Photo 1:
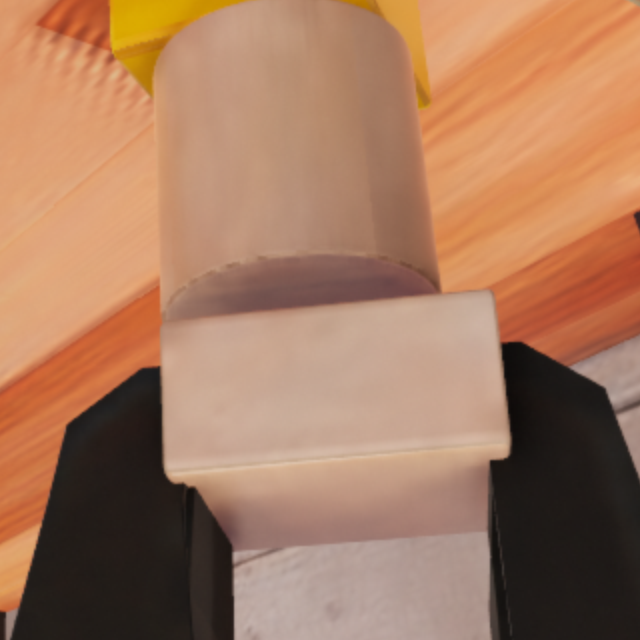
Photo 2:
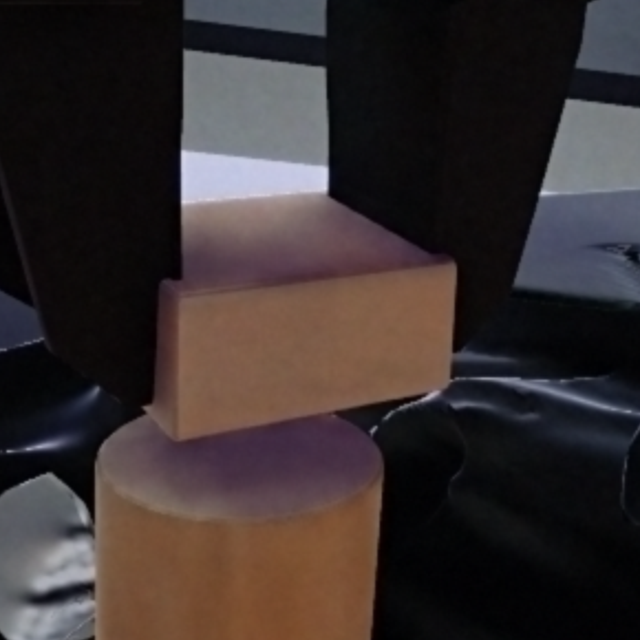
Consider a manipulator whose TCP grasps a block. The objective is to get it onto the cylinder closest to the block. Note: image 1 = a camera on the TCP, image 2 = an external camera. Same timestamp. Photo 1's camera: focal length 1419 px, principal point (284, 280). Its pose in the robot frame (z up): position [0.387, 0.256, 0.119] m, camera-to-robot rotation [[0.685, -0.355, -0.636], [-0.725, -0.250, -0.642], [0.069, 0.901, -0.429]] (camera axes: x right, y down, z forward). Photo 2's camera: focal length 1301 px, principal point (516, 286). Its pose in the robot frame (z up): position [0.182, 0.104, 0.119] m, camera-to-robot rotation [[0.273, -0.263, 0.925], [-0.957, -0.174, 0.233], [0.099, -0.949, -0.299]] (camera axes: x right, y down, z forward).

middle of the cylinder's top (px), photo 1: (302, 316)
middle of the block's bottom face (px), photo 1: (339, 359)
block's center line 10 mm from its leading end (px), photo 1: (346, 458)
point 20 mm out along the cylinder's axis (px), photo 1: (317, 504)
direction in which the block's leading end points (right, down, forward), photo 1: [-0.05, -0.91, 0.42]
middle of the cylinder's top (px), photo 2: (243, 452)
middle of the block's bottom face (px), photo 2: (259, 365)
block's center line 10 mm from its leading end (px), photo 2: (261, 275)
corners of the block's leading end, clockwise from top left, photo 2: (73, 338), (322, 303), (452, 393), (175, 447)
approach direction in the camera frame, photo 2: [-0.10, 0.95, 0.30]
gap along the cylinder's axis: 0.73 cm
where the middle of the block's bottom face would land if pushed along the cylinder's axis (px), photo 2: (256, 428)
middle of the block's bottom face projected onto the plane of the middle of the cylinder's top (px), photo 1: (333, 292)
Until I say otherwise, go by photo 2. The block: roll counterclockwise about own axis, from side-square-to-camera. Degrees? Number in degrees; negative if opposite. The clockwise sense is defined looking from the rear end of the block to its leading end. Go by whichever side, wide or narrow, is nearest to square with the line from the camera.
25
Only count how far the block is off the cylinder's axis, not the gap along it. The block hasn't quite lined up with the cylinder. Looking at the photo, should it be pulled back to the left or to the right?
It should be pulled back to the left.
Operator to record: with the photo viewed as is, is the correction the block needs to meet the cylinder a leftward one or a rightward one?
Leftward
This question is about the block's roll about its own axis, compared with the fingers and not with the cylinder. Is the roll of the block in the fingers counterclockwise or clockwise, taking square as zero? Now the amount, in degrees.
1° counterclockwise
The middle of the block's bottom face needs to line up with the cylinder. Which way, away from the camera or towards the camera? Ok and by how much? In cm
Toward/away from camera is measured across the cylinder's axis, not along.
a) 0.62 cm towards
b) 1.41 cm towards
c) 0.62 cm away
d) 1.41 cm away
a
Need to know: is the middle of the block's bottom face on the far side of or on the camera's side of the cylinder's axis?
far side
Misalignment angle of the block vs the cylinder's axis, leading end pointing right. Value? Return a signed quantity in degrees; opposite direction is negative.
1
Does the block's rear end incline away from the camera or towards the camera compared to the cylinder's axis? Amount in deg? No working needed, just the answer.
1° towards
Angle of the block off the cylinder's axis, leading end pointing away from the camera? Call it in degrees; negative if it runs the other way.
1
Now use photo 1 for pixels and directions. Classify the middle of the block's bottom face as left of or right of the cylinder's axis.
right
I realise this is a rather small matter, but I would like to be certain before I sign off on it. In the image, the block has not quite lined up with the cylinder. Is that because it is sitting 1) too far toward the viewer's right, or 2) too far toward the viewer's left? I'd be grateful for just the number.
1
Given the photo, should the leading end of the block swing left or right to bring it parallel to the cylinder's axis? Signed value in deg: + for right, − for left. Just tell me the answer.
-1
